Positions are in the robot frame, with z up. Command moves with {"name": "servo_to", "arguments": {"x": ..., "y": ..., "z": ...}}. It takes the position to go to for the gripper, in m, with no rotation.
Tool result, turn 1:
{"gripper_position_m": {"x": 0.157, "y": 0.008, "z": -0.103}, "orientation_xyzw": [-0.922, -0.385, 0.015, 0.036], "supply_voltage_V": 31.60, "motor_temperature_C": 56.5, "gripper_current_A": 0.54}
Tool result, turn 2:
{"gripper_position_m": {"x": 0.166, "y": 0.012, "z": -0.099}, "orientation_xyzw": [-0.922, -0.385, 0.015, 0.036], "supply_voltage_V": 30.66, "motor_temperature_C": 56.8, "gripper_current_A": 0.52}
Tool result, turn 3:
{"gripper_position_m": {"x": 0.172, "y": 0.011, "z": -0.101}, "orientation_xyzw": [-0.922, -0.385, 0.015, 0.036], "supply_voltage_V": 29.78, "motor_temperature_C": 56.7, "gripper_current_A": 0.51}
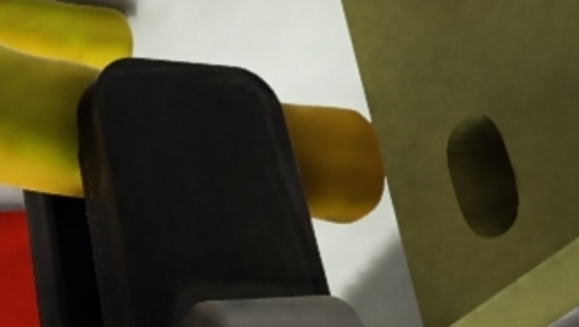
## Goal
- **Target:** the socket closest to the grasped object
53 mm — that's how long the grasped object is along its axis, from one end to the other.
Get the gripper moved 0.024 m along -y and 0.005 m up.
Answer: {"name": "servo_to", "arguments": {"x": 0.172, "y": -0.013, "z": -0.096}}
